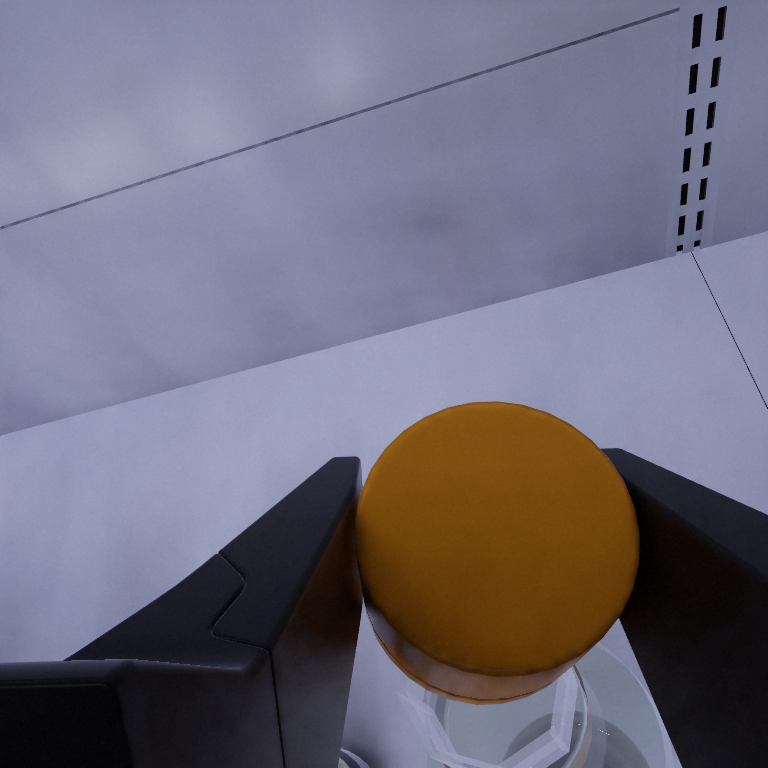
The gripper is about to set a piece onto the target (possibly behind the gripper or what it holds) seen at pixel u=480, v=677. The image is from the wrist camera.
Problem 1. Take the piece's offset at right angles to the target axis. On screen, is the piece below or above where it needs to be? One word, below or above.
above
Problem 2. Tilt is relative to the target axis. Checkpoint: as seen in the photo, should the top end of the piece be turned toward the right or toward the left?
left
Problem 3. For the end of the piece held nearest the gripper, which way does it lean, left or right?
right
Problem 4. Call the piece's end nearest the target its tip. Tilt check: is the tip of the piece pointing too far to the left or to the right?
left
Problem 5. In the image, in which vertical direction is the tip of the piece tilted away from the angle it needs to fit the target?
Up
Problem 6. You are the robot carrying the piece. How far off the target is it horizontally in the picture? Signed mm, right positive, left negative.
+4 mm
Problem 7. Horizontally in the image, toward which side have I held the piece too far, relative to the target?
The right.
